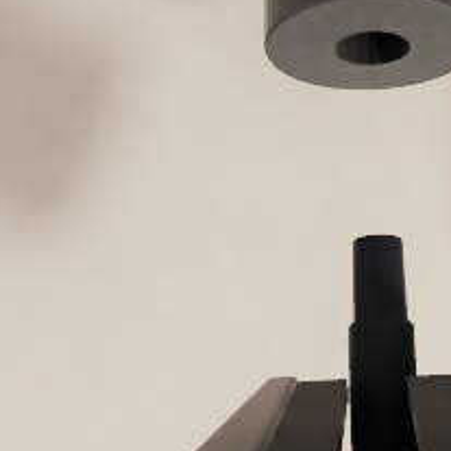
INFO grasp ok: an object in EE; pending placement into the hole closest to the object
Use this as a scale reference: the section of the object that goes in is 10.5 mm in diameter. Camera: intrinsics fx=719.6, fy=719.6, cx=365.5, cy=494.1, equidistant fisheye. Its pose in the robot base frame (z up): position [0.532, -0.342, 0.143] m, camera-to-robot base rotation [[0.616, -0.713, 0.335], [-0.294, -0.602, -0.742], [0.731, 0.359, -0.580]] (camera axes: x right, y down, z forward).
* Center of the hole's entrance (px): (372, 48)
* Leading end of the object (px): (377, 241)
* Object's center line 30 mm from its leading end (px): (384, 428)
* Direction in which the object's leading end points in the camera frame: [-0.04, -1.00, -0.05]
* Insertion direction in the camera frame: [-0.04, -0.99, -0.13]
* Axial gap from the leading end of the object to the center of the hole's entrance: 34.6 mm
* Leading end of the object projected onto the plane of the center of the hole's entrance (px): (368, 50)
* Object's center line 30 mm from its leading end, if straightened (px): (385, 428)
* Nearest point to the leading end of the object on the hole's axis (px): (381, 240)
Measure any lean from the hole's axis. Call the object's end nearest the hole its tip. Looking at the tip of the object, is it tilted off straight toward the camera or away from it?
Away
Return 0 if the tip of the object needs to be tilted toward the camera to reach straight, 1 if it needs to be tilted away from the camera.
0
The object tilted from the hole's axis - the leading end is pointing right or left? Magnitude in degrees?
0°
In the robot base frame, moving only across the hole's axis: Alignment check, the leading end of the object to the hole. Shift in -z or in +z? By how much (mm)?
+z, 0.8 mm
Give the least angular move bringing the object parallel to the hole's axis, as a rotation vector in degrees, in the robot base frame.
[3, -1, 4]
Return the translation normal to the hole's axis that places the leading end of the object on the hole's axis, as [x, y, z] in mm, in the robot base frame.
[0.1, 0.3, 0.8]
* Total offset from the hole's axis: 0.9 mm
